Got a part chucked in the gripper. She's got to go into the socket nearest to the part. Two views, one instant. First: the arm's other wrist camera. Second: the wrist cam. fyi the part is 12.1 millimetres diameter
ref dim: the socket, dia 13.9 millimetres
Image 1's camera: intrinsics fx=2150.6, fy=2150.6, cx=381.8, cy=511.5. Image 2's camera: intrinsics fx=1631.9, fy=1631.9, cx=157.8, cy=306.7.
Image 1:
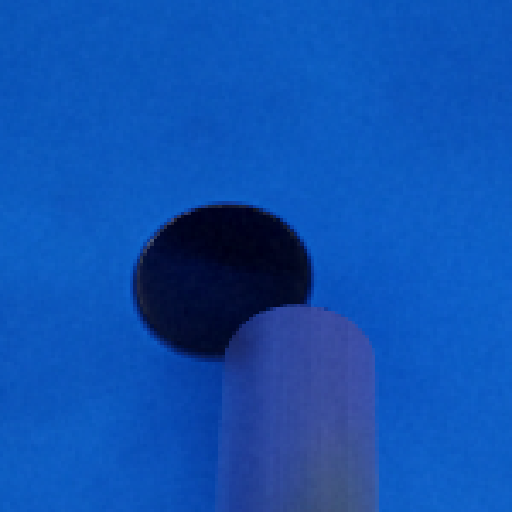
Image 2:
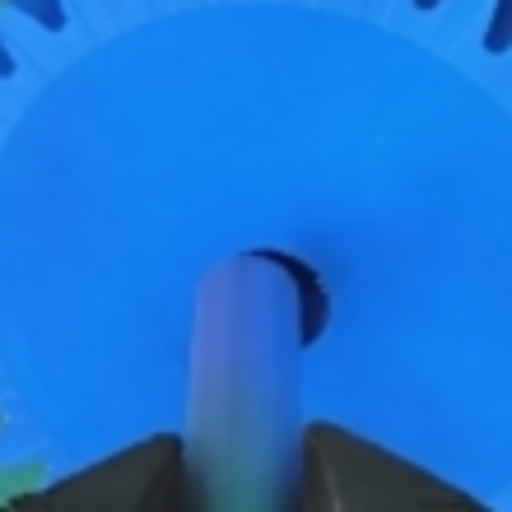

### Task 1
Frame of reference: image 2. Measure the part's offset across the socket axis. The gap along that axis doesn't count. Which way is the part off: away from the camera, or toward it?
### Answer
toward
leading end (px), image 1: x=300, y=361
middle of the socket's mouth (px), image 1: x=223, y=284
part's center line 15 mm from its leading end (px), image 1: x=297, y=489
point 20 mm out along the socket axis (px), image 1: x=253, y=418
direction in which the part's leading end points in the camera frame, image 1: [-0.01, -0.69, 0.72]
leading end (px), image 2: x=247, y=298
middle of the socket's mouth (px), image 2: x=269, y=303
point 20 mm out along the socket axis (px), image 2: x=236, y=384
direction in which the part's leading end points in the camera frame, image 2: [0.06, -0.53, 0.84]
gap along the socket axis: 9 mm
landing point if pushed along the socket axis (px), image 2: x=263, y=263
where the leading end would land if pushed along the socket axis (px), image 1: x=284, y=302
